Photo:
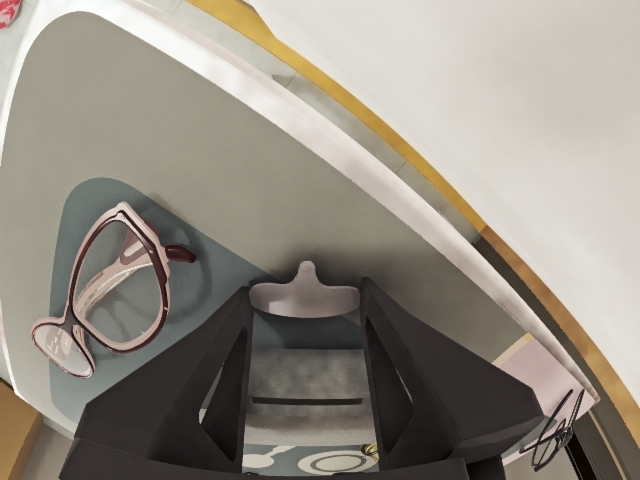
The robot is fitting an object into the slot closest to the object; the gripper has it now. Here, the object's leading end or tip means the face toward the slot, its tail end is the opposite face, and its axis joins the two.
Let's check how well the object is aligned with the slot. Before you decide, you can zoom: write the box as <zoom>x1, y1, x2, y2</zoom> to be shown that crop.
<zoom>200, 210, 410, 420</zoom>
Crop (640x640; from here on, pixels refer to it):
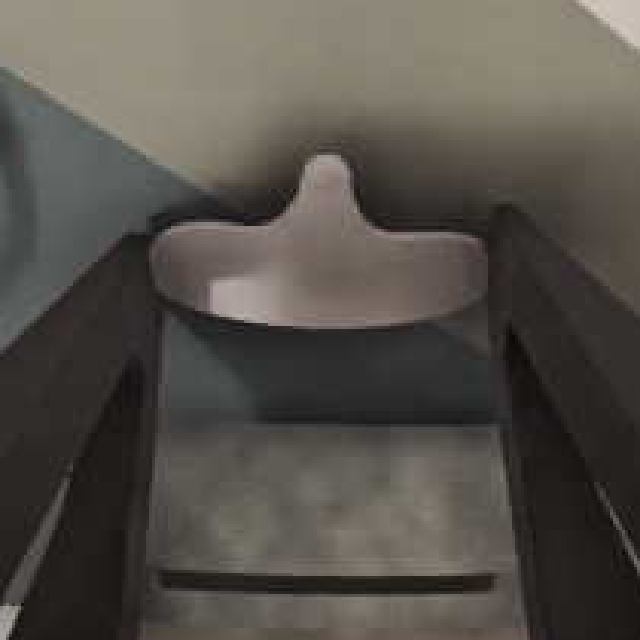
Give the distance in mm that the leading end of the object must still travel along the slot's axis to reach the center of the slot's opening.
24 mm
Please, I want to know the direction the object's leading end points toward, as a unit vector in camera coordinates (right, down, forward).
[-0.09, 0.84, 0.53]
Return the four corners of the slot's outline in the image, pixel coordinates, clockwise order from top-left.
(155, 568), (498, 573), (501, 591), (153, 587)
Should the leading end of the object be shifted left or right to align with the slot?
right
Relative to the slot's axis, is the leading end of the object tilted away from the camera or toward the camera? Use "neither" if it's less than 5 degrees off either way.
neither
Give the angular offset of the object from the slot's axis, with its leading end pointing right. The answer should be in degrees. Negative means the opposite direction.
-1
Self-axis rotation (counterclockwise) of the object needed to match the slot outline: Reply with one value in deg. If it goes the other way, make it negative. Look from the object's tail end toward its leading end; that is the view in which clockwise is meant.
-1
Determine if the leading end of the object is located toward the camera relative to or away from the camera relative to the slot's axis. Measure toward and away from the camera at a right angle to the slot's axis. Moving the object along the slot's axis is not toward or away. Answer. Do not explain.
away
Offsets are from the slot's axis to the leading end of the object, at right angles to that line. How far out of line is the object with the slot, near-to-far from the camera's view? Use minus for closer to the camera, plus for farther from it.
+25 mm
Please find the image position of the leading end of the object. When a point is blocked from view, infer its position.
(314, 325)
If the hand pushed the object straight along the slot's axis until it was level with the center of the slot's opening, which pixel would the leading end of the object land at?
(308, 441)
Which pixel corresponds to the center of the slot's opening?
(328, 585)
